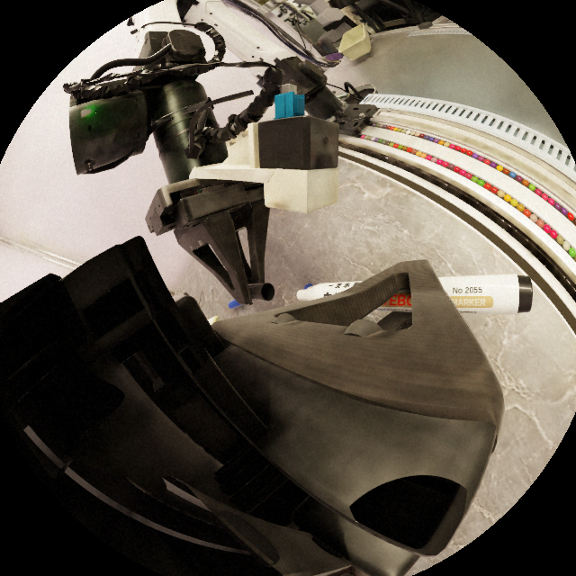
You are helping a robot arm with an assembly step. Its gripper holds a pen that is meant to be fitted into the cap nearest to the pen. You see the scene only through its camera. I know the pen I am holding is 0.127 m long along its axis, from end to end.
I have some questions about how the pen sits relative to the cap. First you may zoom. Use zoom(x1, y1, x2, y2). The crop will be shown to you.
zoom(230, 230, 360, 360)
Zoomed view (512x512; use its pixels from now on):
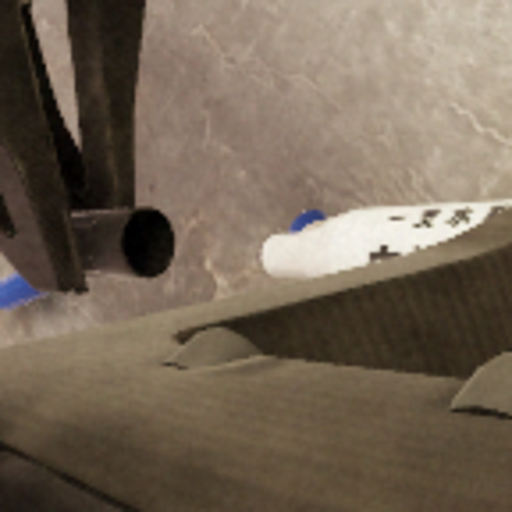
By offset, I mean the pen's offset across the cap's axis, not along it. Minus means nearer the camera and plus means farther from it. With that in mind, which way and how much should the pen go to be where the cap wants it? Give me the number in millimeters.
+3 mm
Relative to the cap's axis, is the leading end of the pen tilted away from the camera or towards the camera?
away
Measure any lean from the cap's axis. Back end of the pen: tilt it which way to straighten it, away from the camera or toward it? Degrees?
Away from the camera, 7°
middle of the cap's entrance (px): [148, 242]
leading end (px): [258, 255]
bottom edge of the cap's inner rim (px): [148, 274]
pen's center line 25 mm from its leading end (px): [368, 256]
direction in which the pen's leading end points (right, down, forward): [-0.60, 0.02, 0.80]
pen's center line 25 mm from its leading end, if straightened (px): [382, 255]
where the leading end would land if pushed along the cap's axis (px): [136, 255]
